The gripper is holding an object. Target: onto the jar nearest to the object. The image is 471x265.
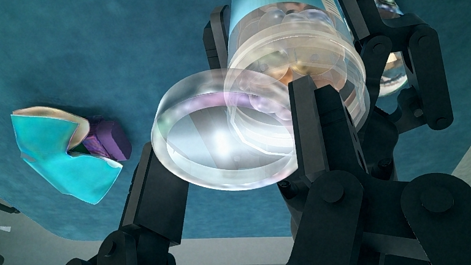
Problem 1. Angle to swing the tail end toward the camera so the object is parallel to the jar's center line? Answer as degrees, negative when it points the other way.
0

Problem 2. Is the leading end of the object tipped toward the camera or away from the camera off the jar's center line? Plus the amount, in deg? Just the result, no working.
0 degrees

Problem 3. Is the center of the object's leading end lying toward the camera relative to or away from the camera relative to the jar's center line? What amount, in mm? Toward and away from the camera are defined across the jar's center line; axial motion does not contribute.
away, 2 mm

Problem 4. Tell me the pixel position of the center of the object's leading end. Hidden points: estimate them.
(231, 128)

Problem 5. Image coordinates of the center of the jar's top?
(298, 116)

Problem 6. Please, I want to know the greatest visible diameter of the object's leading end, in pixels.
149 px

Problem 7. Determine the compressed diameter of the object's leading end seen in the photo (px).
101 px

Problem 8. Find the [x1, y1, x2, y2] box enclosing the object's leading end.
[157, 68, 306, 169]

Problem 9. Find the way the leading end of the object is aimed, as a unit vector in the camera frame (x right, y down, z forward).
[0.03, -0.75, 0.66]

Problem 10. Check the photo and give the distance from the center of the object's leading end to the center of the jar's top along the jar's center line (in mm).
2 mm

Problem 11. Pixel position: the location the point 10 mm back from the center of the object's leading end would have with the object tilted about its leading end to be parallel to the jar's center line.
(230, 149)

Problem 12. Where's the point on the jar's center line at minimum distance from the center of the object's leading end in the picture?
(298, 121)
